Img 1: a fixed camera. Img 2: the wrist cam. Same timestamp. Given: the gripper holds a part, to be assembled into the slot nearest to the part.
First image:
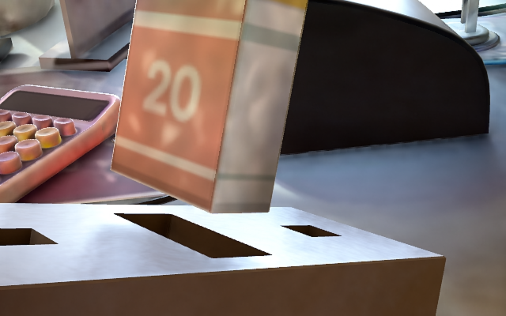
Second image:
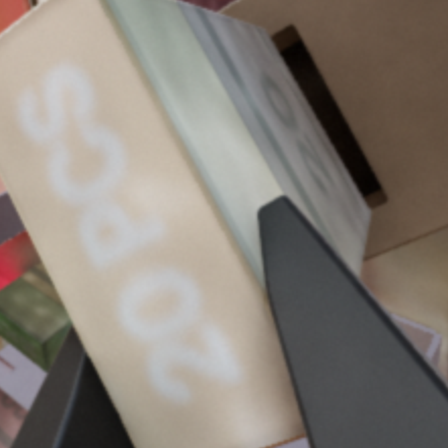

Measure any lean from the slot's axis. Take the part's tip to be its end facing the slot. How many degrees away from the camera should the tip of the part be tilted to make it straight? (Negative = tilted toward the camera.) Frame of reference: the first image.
-2.3°
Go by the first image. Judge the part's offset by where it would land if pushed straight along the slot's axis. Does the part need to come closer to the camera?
No.
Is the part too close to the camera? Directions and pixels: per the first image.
Yes.
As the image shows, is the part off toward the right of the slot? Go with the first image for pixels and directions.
No
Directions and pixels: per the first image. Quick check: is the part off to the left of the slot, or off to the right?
It's off to the left.
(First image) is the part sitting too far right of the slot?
no
